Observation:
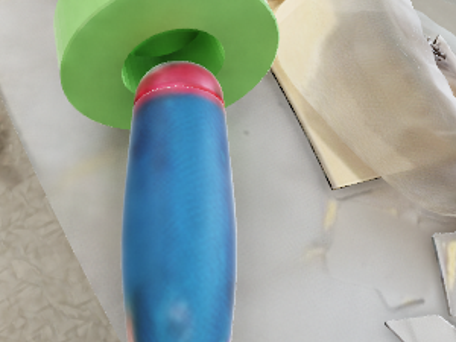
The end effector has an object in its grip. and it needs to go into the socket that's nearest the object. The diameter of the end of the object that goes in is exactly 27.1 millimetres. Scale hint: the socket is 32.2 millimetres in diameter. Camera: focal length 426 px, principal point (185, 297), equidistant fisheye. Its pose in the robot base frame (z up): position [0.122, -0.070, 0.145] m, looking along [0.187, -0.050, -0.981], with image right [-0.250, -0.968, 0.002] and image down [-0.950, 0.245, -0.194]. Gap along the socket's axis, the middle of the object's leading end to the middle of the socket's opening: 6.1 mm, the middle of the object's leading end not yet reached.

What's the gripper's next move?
Swing the object's tail end 14° right, pivoting on its leading end. Then push it straight in.
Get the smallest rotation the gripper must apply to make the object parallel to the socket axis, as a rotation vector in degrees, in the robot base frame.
[0, 3, 14]
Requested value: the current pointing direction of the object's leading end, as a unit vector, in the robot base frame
[0.97, -0.24, 0.05]
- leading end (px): (178, 80)
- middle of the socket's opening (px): (173, 66)
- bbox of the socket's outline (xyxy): [121, 28, 224, 99]
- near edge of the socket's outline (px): (161, 32)
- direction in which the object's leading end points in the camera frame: [-0.01, -0.99, 0.15]
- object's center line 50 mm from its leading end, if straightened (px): (227, 229)
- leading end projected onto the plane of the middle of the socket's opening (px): (174, 66)
